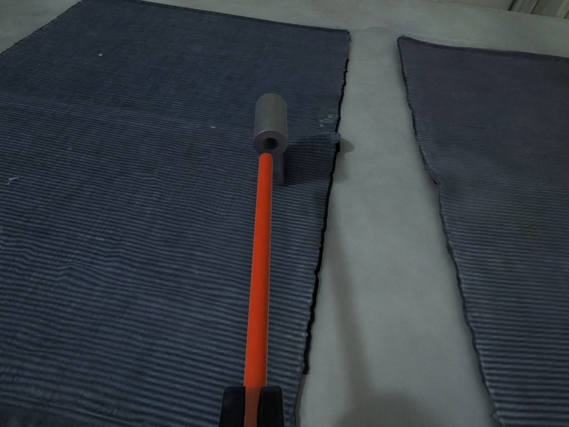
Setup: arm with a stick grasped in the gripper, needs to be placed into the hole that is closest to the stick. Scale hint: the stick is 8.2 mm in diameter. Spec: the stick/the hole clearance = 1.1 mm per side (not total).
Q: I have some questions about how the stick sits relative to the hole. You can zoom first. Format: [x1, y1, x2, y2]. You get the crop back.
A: [220, 110, 320, 210]
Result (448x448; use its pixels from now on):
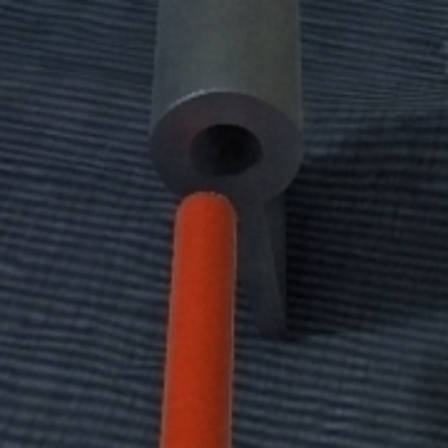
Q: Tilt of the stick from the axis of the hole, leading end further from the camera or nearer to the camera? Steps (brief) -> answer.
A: If it were straight, the stick would be seen about 42° from end-on
It's seen about 39° from end-on
Its rear end leans 42 - 39 = 3° nearer to the camera, so its leading end points further from the camera
=> Further
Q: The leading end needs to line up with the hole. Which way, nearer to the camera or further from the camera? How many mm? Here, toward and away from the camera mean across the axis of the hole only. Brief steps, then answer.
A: Leading end at [206, 215], hole at [225, 153]
Gap along the axis ≈ 11.6 mm
Pushed straight in, it lands at [208, 158]
Its miss has a component of 5.7 px further from the camera
Scale that way ≈ 5.58 px/mm
Offset = 5.7 / 5.58 = 1.0 mm
=> 1.0 mm nearer
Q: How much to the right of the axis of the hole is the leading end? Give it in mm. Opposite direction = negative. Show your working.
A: Leading end at [206, 215], hole at [225, 153]
Gap along the axis ≈ 11.6 mm
Pushed straight in, it lands at [208, 158]
Its miss has a component of 17.4 px to the left
Scale that way ≈ 7.18 px/mm
Offset = 17.4 / 7.18 = 2.4 mm
=> -2.4
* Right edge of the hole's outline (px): [263, 154]
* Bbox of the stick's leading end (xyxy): [176, 191, 236, 238]
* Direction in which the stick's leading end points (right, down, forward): [-0.01, -0.75, 0.66]
